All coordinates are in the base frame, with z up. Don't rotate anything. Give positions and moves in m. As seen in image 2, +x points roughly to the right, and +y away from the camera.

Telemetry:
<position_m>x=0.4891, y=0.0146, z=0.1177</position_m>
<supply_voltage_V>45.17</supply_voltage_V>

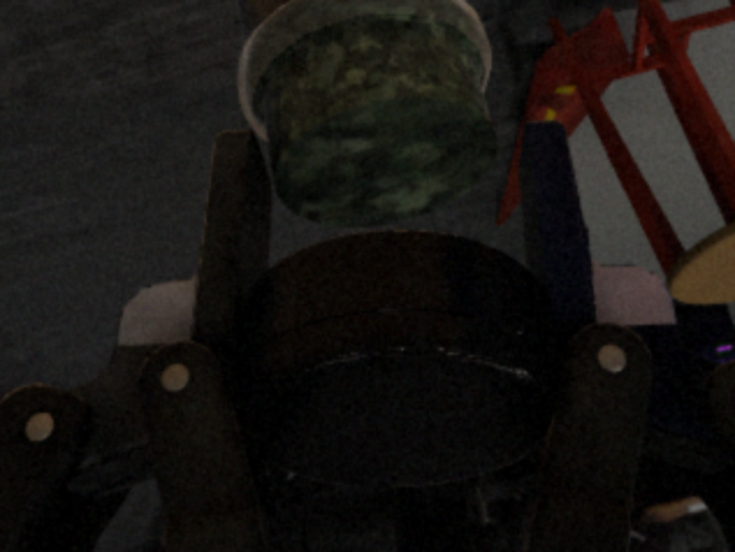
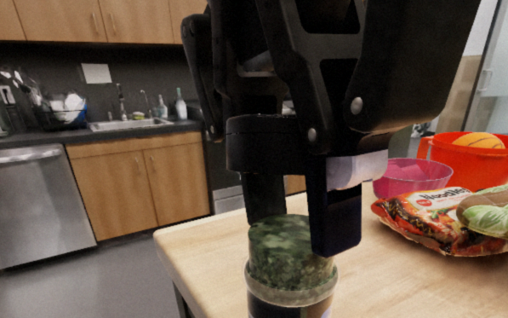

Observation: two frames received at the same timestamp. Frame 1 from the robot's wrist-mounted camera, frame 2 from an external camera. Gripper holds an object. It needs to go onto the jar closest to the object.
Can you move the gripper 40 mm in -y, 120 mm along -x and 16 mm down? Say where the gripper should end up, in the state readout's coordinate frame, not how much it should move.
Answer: x=0.3691, y=-0.0254, z=0.1017

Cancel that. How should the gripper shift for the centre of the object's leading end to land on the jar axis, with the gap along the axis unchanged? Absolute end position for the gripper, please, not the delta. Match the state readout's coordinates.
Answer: x=0.4931, y=0.0124, z=0.1177

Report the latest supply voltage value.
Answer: 45.17 V
